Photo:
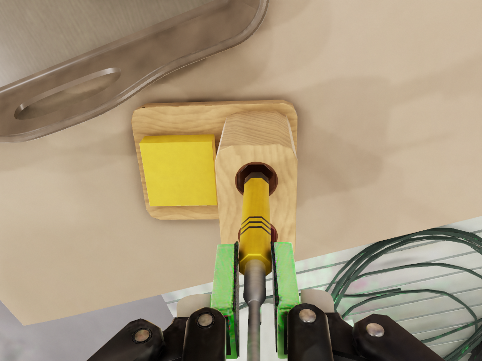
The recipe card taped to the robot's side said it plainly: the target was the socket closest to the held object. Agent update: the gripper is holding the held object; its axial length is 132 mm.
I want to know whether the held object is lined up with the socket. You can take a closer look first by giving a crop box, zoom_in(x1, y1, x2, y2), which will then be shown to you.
zoom_in(200, 120, 320, 240)
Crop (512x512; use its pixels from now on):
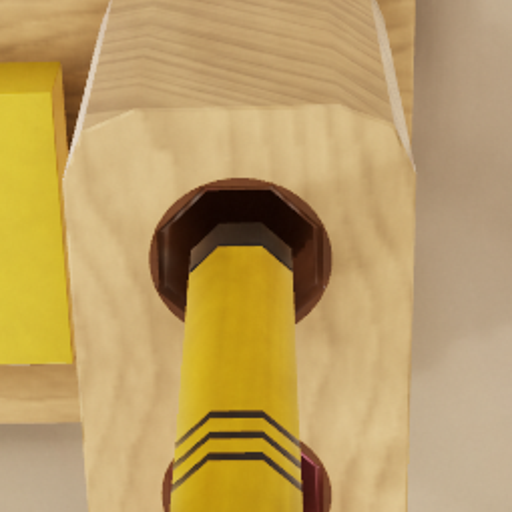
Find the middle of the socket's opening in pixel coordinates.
[240, 260]
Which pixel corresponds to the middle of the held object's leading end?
[241, 264]
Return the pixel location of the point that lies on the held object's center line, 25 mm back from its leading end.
[239, 358]
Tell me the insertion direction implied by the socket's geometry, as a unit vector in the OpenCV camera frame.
[0.04, -0.45, 0.89]
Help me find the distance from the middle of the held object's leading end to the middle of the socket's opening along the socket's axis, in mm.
4.0 mm
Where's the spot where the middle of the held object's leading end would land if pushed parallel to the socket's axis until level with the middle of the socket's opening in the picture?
[241, 250]
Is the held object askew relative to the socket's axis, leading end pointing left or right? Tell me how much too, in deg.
0°
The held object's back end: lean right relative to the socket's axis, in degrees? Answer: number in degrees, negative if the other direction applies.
0
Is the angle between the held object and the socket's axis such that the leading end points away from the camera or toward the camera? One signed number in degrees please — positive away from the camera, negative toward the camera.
1
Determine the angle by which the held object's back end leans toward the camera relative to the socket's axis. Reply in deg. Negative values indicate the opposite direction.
1
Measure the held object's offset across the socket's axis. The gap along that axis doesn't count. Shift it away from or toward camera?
Away
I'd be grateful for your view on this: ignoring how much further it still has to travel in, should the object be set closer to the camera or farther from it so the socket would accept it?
farther
